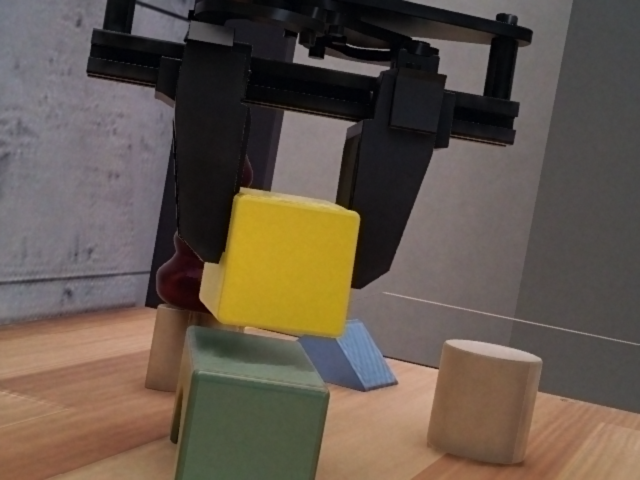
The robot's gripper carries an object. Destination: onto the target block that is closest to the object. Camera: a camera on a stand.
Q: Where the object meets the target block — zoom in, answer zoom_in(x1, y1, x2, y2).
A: zoom_in(130, 150, 440, 460)
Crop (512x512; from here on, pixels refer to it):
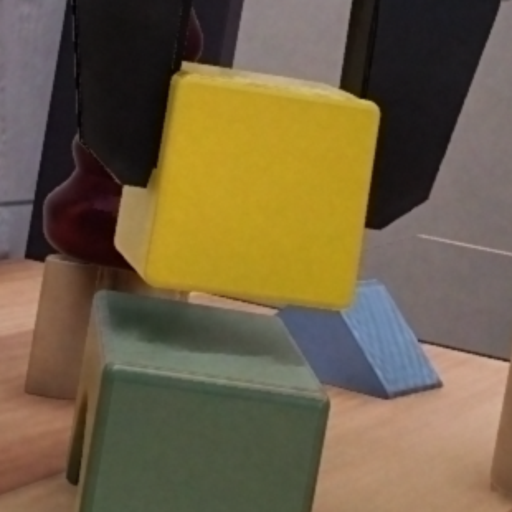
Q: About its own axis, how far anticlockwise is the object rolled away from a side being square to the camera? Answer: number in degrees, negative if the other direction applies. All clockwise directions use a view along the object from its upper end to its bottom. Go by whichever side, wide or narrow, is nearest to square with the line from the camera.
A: +12.9
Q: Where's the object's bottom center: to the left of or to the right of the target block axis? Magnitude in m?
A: right, 0.0022 m
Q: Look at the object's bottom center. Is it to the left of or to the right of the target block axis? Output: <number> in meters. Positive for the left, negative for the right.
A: -0.0022
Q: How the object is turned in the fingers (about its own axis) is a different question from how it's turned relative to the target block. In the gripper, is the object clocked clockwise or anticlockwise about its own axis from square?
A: anticlockwise
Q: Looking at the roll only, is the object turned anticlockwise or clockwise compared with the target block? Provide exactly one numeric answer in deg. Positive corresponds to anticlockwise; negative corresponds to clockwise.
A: +6.9
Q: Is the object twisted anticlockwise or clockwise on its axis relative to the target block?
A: anticlockwise
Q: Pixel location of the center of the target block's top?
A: [203, 335]
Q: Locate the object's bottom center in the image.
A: [228, 280]
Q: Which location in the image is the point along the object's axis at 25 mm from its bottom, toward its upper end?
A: [257, 106]
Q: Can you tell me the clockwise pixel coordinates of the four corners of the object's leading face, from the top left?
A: [111, 250], [304, 275], [353, 313], [143, 286]
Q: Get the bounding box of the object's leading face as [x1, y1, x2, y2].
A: [111, 250, 353, 313]
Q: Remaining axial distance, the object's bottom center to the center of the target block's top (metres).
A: 0.0083 m
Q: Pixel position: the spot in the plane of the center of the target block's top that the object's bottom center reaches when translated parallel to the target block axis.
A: [218, 338]
